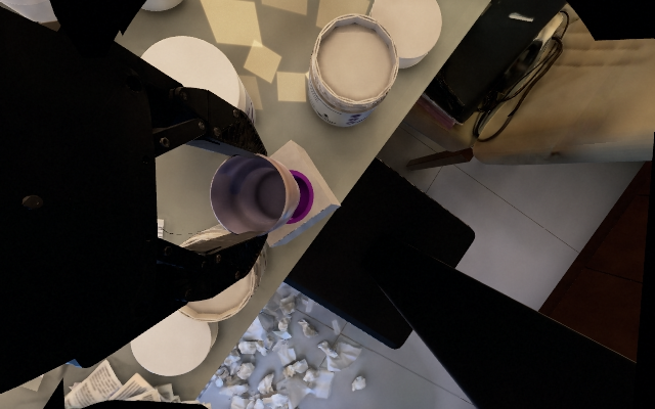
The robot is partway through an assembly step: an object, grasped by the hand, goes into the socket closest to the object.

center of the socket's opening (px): (288, 196)
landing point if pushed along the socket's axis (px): (288, 196)
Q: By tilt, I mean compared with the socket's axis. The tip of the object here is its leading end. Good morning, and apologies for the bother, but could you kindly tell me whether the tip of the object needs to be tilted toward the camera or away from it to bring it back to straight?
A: Toward
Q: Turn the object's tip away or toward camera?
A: toward
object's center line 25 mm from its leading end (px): (266, 195)
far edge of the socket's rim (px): (268, 193)
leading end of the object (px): (277, 194)
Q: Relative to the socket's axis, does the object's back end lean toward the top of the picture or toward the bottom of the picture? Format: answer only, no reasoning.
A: down
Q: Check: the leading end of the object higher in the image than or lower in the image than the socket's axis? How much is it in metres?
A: 0.0000 m
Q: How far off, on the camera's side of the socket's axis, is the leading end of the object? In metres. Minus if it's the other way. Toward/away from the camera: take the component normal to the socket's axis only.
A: -0.0004
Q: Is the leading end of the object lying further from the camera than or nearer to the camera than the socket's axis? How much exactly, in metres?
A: 0.0004 m further
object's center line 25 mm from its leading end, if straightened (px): (263, 192)
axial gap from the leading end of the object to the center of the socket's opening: 0.0214 m
